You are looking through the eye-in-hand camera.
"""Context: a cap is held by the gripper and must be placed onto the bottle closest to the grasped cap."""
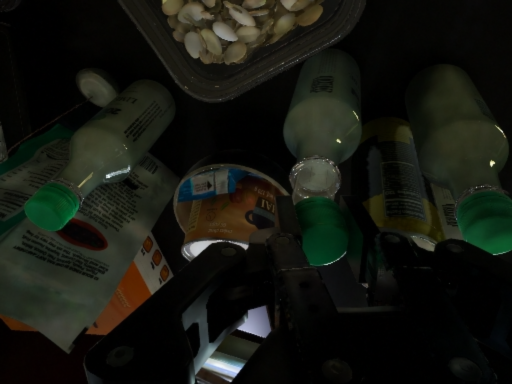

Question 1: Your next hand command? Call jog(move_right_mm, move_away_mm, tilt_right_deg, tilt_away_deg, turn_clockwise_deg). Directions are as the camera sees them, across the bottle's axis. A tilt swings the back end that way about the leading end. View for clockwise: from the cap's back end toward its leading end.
jog(-2.2, 0.2, -13, 4, 0)

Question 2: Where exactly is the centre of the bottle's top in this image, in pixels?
(312, 199)

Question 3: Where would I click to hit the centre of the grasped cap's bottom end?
(314, 218)

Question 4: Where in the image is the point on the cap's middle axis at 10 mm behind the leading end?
(317, 232)

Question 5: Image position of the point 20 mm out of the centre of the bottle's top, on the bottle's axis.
(308, 227)

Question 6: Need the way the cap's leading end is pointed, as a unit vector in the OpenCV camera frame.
[-0.03, -0.56, 0.83]

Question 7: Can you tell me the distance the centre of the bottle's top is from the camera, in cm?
19.0 cm

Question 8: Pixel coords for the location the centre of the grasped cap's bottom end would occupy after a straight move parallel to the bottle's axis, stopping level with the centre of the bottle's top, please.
(316, 199)

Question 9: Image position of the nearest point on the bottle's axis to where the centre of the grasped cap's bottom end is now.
(309, 218)

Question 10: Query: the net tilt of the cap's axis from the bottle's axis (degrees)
14°
